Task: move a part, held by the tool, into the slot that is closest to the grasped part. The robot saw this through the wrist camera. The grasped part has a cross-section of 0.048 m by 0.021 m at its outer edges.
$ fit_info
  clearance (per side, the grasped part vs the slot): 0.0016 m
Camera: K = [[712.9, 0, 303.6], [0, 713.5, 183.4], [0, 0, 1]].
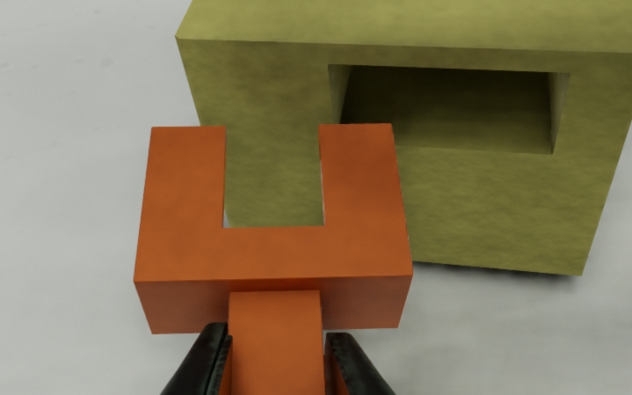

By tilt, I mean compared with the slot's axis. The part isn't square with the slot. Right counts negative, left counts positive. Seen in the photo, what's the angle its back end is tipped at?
-13°

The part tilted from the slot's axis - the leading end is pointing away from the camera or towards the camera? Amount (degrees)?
4 degrees towards

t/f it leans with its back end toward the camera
false

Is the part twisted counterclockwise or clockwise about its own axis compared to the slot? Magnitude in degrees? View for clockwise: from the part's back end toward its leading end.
7 degrees clockwise
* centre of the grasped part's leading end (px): (273, 157)
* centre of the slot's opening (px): (442, 110)
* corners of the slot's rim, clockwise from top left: (327, 63), (570, 72), (552, 154), (335, 141)
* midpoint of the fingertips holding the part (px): (275, 327)
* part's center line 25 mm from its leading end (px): (274, 259)
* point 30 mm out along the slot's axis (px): (433, 211)
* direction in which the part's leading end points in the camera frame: [-0.04, -0.80, 0.60]
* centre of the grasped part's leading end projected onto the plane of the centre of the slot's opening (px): (293, 87)
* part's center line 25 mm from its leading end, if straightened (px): (244, 252)
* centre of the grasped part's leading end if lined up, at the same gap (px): (436, 183)
